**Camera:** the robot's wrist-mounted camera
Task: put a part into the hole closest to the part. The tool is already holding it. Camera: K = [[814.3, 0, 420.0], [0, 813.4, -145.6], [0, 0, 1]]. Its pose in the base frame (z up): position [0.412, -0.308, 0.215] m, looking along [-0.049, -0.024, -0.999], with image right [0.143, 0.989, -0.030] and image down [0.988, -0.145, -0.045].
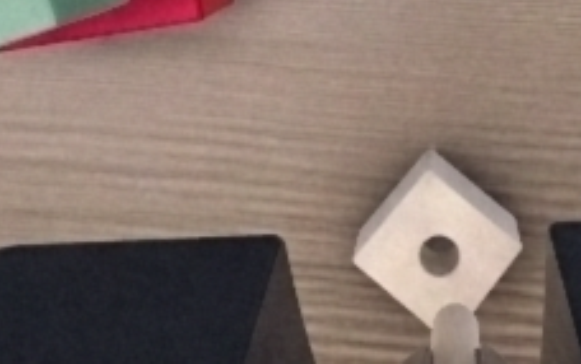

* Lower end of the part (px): (455, 327)
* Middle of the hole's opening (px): (439, 256)
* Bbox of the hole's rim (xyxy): [419, 236, 459, 276]
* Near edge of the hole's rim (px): (439, 236)
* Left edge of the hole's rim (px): (419, 256)
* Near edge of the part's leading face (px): (455, 302)
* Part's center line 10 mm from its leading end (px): (455, 347)
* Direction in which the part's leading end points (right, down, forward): [0.04, 0.20, 0.98]
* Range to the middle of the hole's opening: 21.5 cm
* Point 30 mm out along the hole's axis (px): (438, 323)
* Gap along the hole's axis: 32.9 mm
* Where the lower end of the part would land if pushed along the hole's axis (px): (453, 253)
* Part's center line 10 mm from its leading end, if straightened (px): (455, 356)
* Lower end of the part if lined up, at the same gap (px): (438, 331)

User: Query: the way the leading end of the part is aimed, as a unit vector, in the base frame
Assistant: [0.15, -0.01, -0.99]

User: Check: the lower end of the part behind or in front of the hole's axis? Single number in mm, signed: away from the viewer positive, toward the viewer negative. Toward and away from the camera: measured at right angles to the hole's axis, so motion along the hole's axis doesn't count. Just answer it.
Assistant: -0.9

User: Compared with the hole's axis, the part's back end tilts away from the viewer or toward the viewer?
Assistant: Toward

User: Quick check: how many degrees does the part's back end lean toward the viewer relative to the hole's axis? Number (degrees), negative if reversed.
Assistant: 9

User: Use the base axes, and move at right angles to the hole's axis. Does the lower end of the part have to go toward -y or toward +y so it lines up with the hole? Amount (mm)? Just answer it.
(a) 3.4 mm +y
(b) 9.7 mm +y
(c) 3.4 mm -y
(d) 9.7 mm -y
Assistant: c

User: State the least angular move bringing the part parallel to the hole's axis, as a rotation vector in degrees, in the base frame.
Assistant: [1, 9, 0]

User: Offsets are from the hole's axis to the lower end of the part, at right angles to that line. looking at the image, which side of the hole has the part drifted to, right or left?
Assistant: right

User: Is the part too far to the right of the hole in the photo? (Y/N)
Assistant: Y

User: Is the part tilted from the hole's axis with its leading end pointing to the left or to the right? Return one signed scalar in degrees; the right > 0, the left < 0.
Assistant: 1
